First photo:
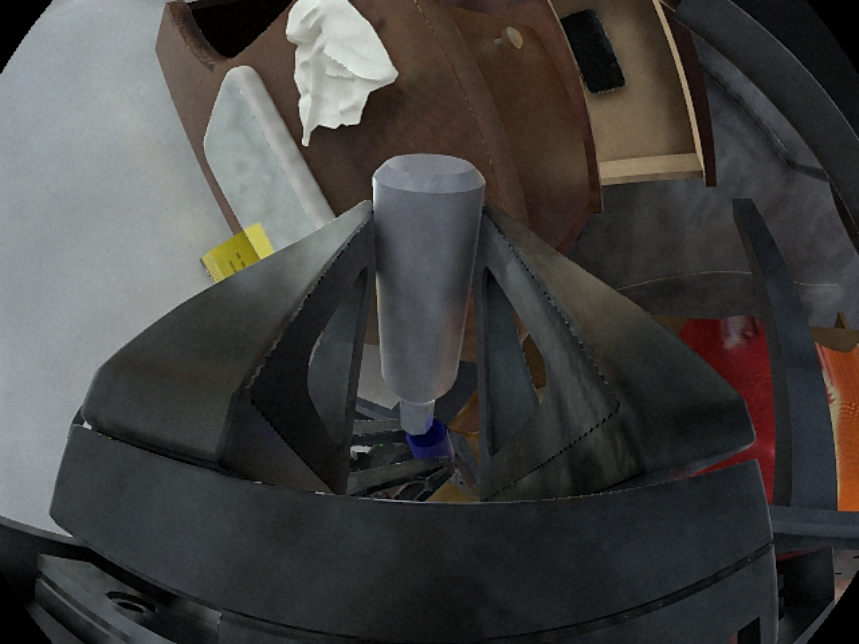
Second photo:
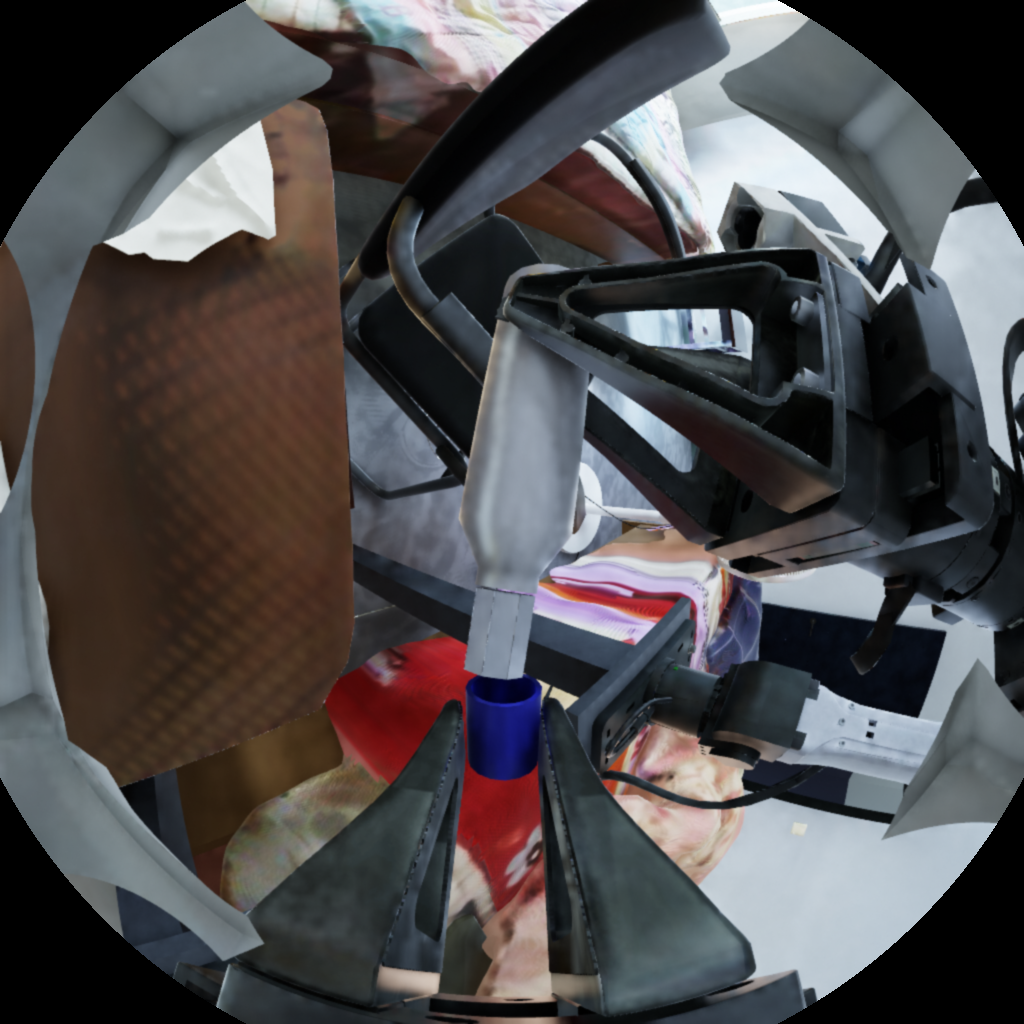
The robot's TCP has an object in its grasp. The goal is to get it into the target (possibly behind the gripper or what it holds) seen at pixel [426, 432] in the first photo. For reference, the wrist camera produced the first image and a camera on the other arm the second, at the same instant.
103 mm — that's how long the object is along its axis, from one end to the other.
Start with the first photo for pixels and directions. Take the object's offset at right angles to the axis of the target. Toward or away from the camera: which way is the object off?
Away from the camera

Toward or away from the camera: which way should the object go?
Toward the camera

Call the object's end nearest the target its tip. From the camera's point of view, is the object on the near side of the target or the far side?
The far side.

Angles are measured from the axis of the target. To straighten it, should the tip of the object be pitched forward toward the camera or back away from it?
The tip should be pitched forward toward the camera.

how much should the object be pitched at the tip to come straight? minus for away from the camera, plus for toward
+10.0°

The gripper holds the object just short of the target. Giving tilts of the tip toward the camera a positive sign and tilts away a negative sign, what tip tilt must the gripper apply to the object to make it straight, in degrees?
+10.0°

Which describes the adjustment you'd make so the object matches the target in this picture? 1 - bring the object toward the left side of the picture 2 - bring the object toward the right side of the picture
2

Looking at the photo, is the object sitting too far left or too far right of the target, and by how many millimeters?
Too far left, 2.5 mm

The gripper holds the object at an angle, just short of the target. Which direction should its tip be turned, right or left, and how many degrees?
Right, 11.9 degrees

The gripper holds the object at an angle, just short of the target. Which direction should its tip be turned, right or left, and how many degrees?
Right, 11.9 degrees

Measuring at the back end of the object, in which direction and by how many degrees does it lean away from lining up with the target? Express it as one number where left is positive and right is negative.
-11.9°
